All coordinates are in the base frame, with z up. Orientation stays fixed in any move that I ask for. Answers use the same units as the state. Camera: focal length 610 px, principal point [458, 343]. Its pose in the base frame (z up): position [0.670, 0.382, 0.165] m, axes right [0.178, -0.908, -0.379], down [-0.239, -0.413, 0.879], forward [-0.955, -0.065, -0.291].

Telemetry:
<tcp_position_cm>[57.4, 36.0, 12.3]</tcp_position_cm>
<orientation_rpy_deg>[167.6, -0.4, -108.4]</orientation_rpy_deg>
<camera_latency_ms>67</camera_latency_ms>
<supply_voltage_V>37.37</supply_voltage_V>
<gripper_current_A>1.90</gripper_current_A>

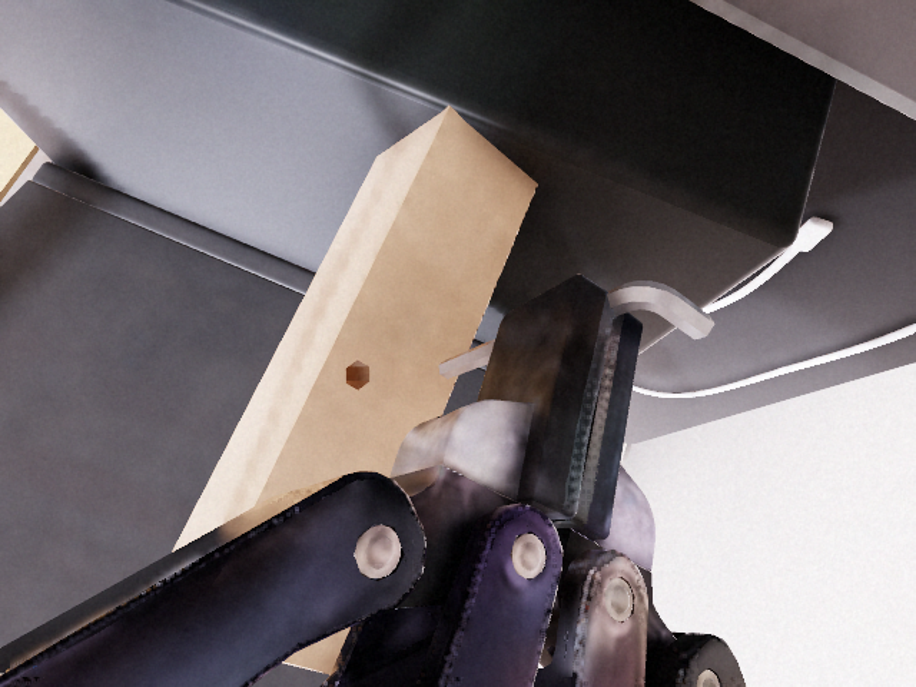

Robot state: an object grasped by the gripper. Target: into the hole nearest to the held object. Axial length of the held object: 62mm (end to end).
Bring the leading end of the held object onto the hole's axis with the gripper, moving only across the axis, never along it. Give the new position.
[57.7, 36.7, 12.8]
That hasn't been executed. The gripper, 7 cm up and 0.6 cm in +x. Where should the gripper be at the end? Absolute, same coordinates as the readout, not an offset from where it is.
[58.0, 36.0, 19.3]
